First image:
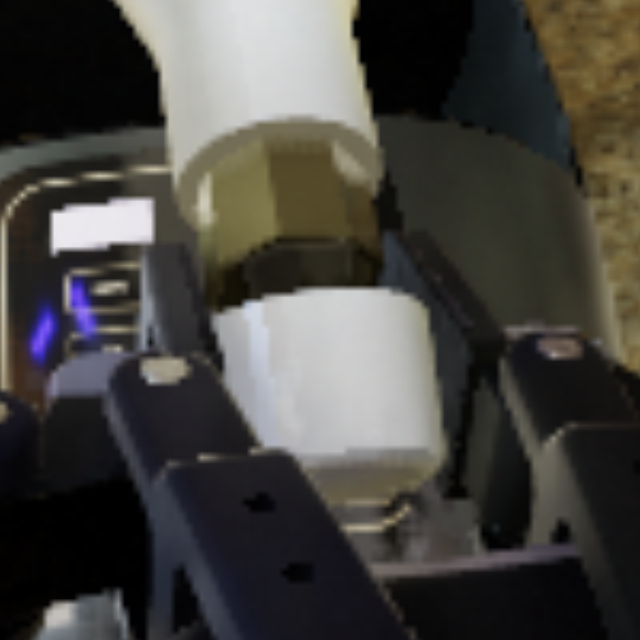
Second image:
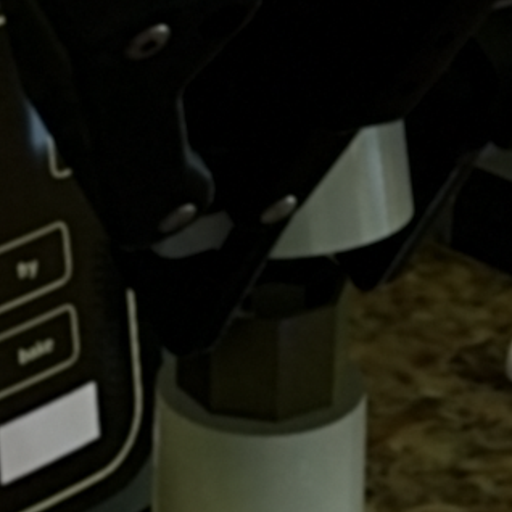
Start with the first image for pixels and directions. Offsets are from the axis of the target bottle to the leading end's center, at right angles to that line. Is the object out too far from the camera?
No

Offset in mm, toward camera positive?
7.3 mm

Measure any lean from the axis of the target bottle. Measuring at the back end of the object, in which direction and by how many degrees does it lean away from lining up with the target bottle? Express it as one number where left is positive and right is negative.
+1.7°

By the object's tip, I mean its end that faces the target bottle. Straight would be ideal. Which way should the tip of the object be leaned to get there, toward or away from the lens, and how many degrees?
Away from the lens, 11.2°

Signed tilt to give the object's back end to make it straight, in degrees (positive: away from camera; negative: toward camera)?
-11.2°

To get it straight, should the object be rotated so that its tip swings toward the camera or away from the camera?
Away from the camera
